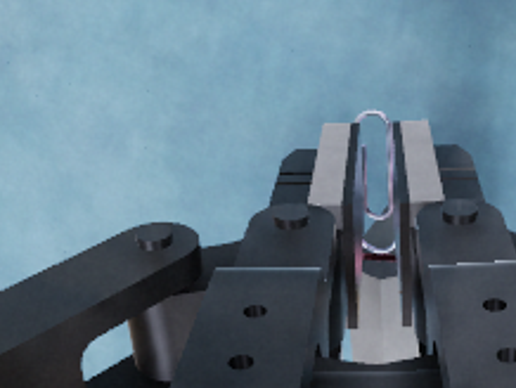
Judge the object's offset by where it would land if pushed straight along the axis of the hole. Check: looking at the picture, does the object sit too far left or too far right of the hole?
Too far left
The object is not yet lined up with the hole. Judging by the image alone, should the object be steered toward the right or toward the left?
Toward the right
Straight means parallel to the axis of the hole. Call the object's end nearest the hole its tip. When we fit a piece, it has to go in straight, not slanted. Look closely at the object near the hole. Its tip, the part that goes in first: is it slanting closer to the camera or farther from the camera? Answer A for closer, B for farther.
A
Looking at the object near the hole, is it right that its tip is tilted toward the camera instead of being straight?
Yes
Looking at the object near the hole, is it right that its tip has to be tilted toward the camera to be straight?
No
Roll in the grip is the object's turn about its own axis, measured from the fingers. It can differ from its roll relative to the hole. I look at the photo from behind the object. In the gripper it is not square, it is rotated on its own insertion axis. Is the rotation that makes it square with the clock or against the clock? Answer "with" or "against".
against
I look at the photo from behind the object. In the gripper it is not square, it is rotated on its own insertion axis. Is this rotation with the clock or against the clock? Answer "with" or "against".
with
